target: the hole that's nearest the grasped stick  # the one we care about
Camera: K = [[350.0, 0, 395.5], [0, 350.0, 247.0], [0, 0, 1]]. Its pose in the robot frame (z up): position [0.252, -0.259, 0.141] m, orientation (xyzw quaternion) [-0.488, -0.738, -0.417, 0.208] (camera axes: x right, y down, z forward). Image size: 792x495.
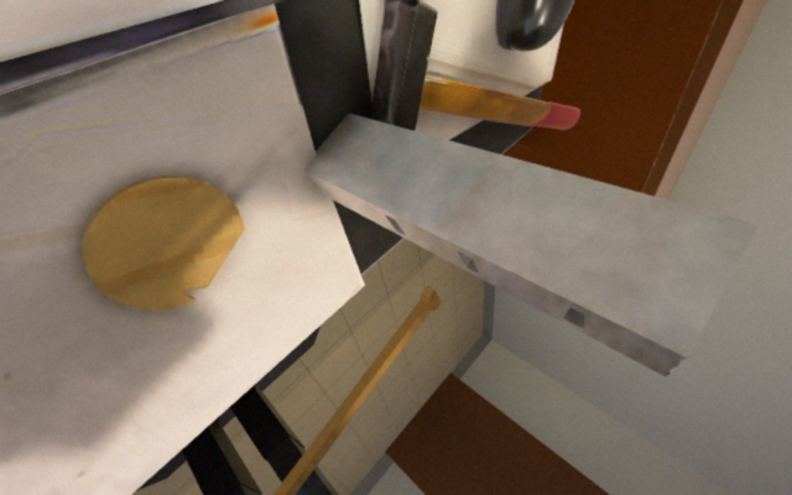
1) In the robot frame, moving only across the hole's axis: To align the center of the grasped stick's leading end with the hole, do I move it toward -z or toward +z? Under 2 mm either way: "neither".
+z

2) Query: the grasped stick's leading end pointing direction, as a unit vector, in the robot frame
[-0.92, 0.40, -0.01]

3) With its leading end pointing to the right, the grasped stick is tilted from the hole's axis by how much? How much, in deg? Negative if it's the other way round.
+1.1

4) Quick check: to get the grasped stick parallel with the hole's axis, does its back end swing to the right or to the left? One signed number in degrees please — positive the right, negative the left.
+1.1

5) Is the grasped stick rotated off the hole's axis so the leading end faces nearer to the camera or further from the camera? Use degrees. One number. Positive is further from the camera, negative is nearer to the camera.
+3.8

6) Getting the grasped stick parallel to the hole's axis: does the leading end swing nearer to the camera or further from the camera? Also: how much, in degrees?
nearer, 3.8°

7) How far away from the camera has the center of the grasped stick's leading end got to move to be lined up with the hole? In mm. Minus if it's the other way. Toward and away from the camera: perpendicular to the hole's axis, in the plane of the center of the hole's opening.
+0.6

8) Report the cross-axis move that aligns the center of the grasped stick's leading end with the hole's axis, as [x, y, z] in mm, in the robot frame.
[0.6, 1.8, 2.7]

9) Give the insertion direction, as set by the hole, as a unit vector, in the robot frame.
[-0.94, 0.34, 0.00]

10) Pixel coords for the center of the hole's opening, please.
(468,263)

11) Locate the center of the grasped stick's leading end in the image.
(435,293)

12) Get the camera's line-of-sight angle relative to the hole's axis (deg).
74.8°

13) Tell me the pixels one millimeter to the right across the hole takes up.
3.0

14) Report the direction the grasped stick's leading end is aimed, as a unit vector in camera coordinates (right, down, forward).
[0.61, -0.75, 0.24]

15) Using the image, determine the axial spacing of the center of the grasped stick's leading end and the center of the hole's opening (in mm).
15.4 mm

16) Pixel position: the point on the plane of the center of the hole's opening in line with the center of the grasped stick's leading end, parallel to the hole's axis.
(461,257)
